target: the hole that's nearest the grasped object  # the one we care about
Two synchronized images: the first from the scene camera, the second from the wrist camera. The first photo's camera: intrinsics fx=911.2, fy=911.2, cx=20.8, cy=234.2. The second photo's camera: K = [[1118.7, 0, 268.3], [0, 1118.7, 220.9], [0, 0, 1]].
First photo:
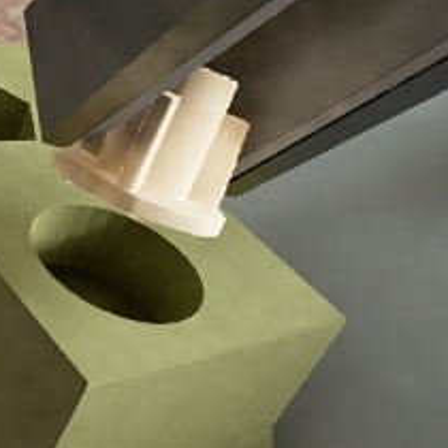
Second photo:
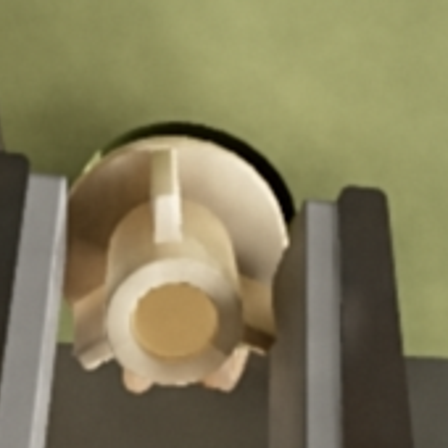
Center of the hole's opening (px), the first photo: [118, 260]
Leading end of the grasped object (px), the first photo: [132, 197]
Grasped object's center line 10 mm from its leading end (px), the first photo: [164, 126]
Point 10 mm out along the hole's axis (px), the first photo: [148, 200]
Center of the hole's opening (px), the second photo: [186, 221]
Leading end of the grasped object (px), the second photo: [170, 246]
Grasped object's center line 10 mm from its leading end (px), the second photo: [172, 285]
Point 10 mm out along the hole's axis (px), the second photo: [170, 272]
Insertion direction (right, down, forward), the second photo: [0.11, -0.54, 0.84]
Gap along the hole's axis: 8.7 mm
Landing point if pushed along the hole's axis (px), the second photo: [184, 203]
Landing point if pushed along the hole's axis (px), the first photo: [107, 249]
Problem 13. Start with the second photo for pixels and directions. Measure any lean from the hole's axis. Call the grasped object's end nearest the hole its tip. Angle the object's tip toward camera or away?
toward
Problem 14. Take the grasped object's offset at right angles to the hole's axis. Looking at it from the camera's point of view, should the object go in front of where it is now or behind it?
behind
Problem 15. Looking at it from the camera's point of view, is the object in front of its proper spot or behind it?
front
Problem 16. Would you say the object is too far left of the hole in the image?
Yes
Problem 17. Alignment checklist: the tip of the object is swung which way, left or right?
left
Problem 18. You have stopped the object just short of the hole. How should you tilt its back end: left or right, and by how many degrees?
Left, 8°
